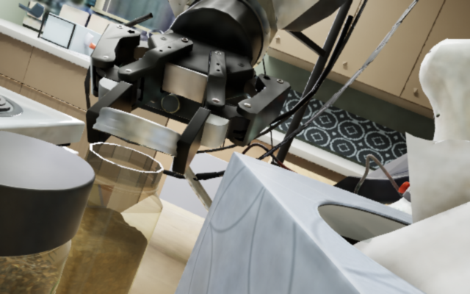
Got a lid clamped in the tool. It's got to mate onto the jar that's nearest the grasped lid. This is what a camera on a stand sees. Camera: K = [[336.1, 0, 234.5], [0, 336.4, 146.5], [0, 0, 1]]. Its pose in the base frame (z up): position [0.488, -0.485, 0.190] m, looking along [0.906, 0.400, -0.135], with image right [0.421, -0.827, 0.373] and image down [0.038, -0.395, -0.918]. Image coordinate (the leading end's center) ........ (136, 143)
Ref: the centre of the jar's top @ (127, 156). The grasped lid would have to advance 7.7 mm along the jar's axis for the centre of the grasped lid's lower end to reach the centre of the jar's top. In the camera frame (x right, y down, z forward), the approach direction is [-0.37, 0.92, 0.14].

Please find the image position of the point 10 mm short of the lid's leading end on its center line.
(143, 125)

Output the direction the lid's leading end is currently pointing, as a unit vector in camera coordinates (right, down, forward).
[-0.32, 0.94, -0.10]

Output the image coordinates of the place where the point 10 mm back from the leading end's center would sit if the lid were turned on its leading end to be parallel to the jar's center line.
(142, 125)

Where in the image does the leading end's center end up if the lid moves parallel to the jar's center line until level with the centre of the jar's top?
(131, 157)

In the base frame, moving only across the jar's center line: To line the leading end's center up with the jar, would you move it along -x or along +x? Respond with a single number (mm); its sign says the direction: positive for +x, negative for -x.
-2.2

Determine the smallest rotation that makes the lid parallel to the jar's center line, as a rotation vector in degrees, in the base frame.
[8, -11, 0]

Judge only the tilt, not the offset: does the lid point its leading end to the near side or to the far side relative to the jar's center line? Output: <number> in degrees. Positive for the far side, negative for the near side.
-14

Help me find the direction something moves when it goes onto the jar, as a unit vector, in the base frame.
[0.00, 0.00, -1.00]

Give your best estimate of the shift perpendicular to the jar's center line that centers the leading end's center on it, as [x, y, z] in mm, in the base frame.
[-2.2, 0.4, 0.0]

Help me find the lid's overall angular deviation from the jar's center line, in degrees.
14°
